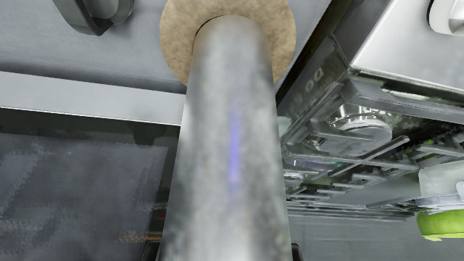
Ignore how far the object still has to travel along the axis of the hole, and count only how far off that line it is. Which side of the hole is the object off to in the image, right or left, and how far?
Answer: Right, 3.8 mm
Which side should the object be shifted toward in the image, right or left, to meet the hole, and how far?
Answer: Left, 3.8 mm
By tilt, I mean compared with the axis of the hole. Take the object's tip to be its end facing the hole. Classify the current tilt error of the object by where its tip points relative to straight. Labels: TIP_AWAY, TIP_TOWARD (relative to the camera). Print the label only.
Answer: TIP_TOWARD
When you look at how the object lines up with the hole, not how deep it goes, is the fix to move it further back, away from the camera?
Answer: Yes
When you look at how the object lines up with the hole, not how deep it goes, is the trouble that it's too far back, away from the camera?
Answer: No
